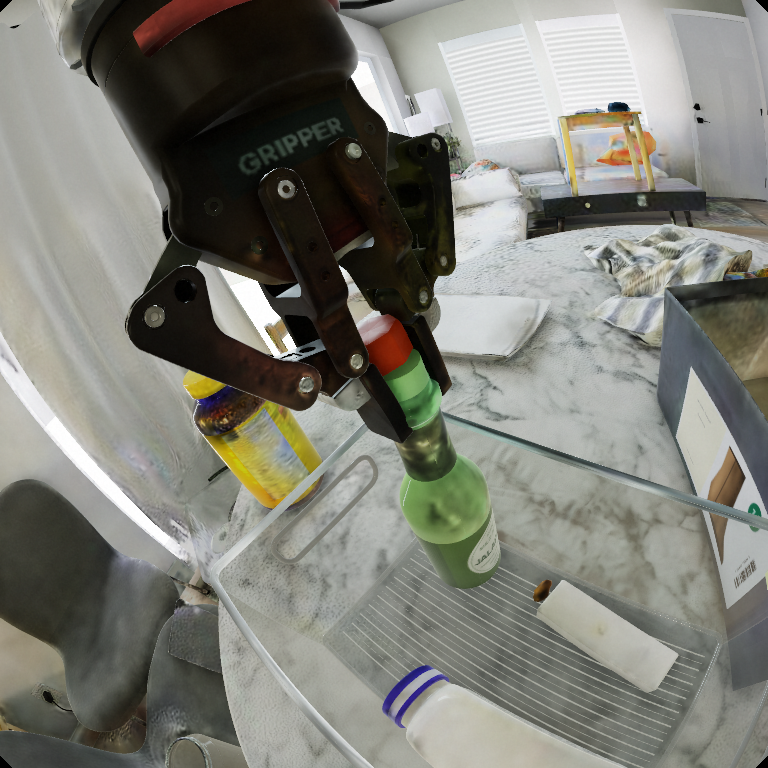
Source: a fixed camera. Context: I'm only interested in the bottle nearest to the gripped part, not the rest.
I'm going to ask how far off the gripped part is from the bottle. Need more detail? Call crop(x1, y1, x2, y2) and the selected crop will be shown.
crop(300, 290, 440, 430)
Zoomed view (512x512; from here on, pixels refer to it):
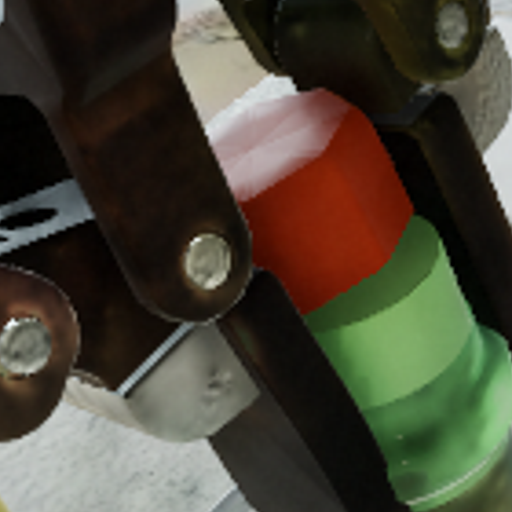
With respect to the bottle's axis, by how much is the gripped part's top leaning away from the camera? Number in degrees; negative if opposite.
2
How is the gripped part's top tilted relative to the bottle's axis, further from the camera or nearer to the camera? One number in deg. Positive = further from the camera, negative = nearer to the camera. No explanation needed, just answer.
2
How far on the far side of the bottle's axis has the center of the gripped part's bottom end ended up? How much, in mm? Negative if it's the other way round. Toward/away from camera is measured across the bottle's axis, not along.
3.4
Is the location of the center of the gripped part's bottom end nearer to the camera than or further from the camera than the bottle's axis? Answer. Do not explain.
further
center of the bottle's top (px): (340, 267)
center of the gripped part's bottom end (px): (305, 250)
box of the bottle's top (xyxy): [243, 207, 440, 333]
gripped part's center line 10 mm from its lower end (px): (265, 176)
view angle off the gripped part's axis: 62 deg
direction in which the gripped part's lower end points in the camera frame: [0.42, 0.74, 0.53]
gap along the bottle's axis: 1.5 mm
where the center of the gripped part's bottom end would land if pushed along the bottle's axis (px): (310, 261)
